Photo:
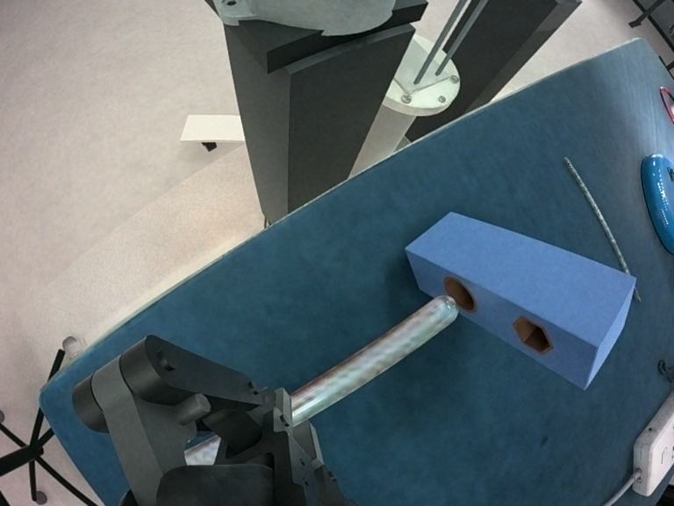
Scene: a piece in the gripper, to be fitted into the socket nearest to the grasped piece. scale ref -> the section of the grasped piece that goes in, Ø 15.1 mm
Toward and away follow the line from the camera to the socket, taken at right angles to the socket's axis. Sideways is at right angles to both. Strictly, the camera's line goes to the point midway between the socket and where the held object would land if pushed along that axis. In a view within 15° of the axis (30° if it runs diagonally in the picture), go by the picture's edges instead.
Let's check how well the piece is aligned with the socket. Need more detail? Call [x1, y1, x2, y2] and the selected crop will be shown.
[340, 250, 490, 400]
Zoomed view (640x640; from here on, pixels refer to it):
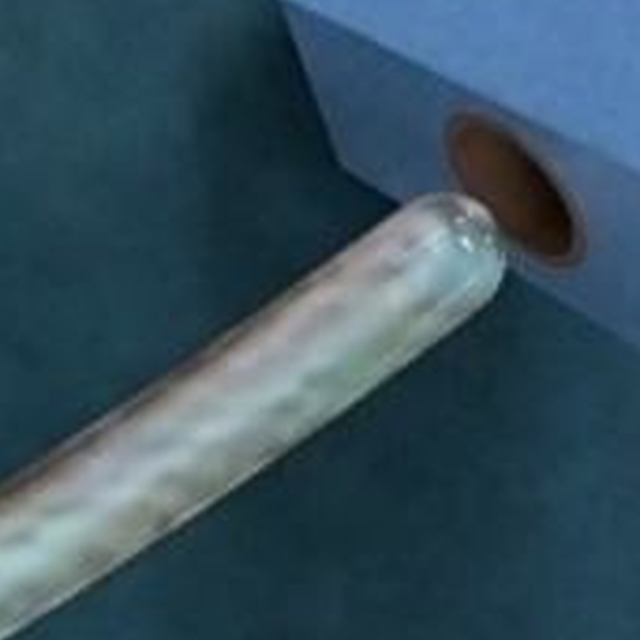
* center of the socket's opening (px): (512, 192)
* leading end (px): (489, 220)
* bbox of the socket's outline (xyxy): [454, 125, 574, 256]
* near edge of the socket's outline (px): (540, 166)
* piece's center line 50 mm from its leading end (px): (150, 464)
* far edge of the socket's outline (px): (488, 215)
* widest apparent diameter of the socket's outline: 164 px
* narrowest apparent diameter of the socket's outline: 71 px
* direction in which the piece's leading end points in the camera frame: [0.84, -0.53, 0.12]
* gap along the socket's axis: 6.2 mm
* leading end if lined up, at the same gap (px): (479, 223)
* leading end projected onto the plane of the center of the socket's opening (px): (523, 188)

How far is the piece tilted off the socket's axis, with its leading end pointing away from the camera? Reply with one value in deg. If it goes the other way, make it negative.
-5

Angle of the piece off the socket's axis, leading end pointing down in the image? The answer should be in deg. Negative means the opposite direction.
+5

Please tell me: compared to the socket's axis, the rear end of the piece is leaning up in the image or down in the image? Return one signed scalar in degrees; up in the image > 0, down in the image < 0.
+5

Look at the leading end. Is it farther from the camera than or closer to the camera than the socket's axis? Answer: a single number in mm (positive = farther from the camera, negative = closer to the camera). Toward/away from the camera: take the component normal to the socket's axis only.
-3.0
